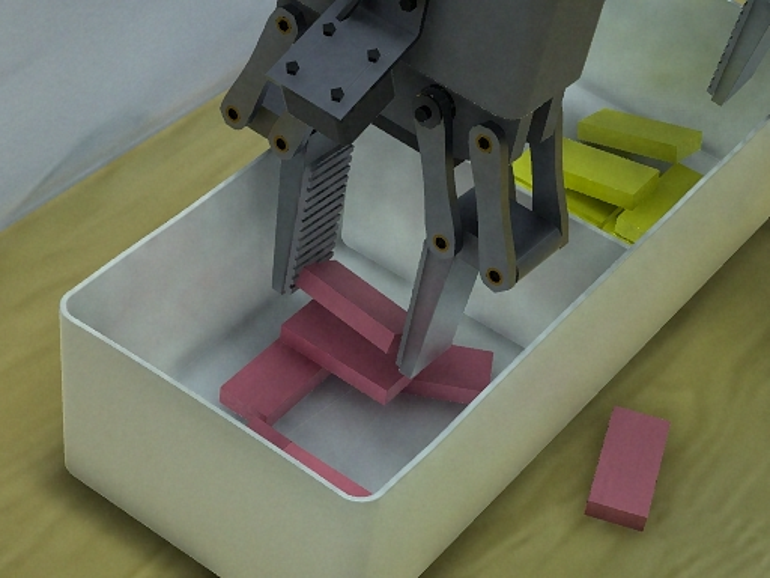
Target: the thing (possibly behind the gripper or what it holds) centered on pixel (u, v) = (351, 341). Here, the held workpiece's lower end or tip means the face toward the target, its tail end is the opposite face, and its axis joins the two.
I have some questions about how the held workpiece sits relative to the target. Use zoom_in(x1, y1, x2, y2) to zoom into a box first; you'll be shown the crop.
zoom_in(210, 210, 460, 460)
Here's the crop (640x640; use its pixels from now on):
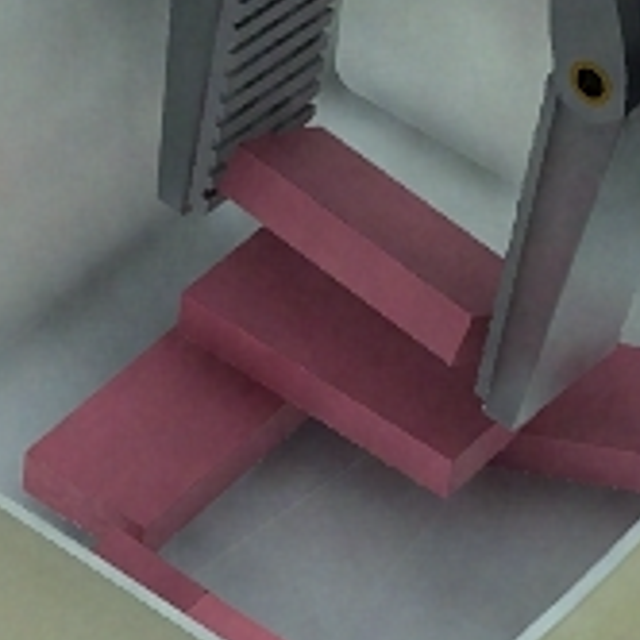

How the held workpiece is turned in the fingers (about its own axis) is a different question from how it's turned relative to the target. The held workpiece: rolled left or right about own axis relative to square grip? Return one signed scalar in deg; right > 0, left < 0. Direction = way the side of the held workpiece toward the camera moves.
-8

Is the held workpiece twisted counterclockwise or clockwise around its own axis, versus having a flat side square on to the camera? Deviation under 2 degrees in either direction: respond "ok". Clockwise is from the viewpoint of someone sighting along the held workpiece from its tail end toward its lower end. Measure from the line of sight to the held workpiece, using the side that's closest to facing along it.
Clockwise

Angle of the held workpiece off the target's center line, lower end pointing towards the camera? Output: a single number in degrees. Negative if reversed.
21

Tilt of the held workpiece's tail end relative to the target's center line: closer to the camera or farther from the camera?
Farther

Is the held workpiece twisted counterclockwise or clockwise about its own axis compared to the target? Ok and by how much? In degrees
Clockwise, 9 degrees

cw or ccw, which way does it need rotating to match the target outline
ccw

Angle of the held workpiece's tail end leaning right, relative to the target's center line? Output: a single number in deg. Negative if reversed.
14
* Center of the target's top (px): [360, 336]
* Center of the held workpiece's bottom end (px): [373, 266]
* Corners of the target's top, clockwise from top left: [177, 292], [273, 214], [545, 380], [452, 463]
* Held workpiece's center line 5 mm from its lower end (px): [387, 233]
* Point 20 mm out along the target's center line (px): [376, 227]
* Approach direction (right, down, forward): [-0.11, 0.72, 0.68]
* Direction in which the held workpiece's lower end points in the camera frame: [-0.37, 0.86, 0.36]
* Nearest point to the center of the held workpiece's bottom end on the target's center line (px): [371, 264]
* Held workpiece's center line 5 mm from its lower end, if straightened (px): [377, 238]
